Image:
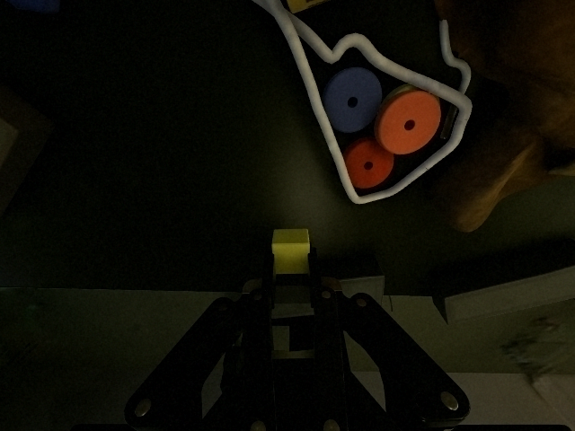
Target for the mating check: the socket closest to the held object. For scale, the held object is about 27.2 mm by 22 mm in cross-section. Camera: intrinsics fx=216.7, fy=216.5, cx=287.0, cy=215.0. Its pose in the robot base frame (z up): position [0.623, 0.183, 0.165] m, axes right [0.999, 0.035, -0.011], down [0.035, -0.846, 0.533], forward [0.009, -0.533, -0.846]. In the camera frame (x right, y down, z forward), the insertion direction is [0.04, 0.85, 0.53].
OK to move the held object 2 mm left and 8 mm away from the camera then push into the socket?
No. Tilt the held object's back end 6° towards the camera, pivoting on its leading end. Then make that move, and slide it straight in.

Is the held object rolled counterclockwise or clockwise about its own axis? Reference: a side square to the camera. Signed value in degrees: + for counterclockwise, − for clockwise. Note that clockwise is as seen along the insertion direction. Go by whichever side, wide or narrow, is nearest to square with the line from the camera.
-2

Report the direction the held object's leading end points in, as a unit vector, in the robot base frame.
[0.08, -0.99, 0.10]

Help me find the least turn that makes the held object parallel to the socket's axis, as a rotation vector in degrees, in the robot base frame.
[6, 0, 0]

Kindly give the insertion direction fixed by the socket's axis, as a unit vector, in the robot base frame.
[0.08, -1.00, 0.00]

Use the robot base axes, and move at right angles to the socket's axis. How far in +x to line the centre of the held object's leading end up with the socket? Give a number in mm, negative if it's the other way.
-3

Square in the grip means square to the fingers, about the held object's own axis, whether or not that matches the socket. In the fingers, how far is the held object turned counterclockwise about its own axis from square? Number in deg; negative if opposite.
-1
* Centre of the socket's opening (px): [288, 264]
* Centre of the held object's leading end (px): [291, 265]
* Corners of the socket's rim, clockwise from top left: [273, 255], [304, 254], [306, 274], [271, 274]
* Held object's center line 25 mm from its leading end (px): [290, 239]
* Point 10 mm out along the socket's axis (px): [288, 255]
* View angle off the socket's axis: 45°
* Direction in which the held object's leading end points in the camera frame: [0.04, 0.89, 0.44]
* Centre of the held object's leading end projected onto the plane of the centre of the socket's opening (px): [292, 271]
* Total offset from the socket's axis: 8 mm
